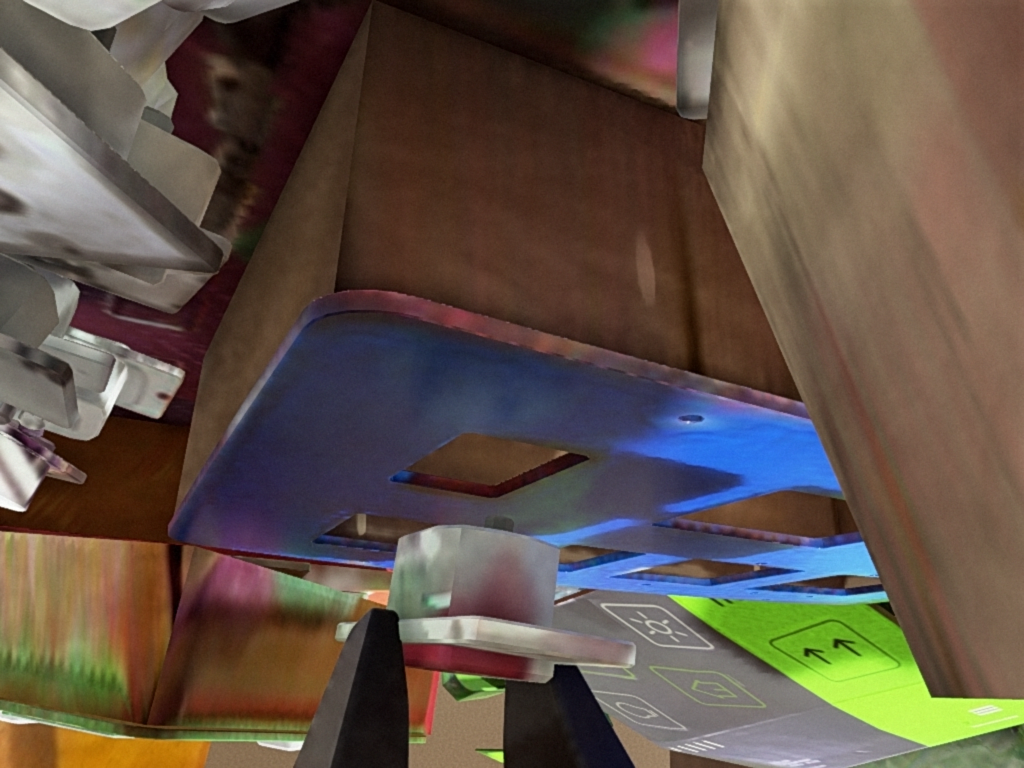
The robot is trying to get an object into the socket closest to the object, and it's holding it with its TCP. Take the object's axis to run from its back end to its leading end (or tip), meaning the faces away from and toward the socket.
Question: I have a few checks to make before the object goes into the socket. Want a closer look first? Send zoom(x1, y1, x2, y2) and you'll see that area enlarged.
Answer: zoom(270, 400, 620, 750)
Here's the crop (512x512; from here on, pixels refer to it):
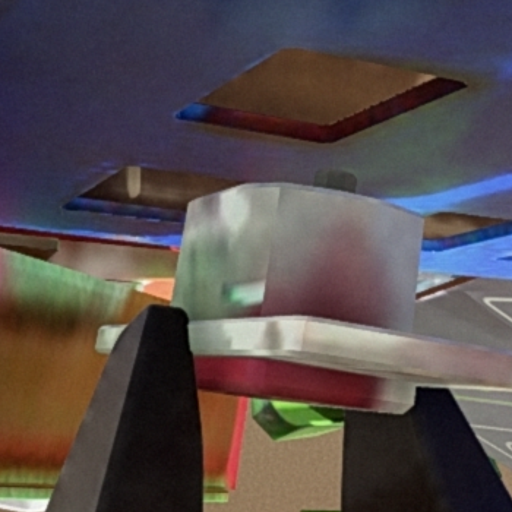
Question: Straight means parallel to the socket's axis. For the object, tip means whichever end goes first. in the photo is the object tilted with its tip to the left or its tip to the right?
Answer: right
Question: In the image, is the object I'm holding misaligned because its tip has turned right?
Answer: Yes
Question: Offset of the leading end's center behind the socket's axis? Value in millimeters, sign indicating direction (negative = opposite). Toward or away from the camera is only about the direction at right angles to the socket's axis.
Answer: 1.7
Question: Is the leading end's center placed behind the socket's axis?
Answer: Yes
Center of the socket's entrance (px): (310, 100)
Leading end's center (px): (306, 181)
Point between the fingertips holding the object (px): (295, 334)
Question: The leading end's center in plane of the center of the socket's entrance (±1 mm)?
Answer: No
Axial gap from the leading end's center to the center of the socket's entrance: 8.3 mm
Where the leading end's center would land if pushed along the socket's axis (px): (311, 104)
